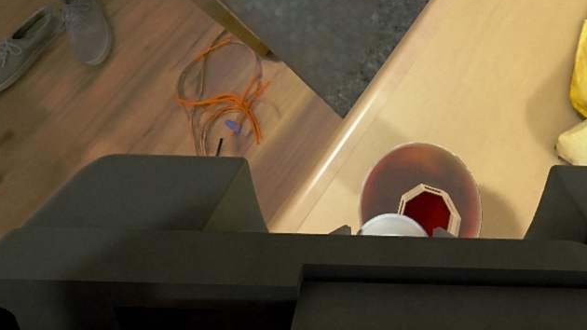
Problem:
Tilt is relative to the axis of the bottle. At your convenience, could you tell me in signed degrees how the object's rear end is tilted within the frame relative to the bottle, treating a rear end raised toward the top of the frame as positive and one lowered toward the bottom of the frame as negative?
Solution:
-8°
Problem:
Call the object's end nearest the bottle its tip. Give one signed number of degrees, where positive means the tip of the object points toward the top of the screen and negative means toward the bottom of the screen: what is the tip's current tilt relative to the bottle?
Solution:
8
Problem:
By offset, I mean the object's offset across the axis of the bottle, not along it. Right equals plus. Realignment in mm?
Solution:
15 mm
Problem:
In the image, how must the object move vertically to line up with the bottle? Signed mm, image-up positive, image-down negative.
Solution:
+12 mm
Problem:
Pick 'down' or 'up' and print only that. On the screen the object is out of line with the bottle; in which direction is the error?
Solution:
down
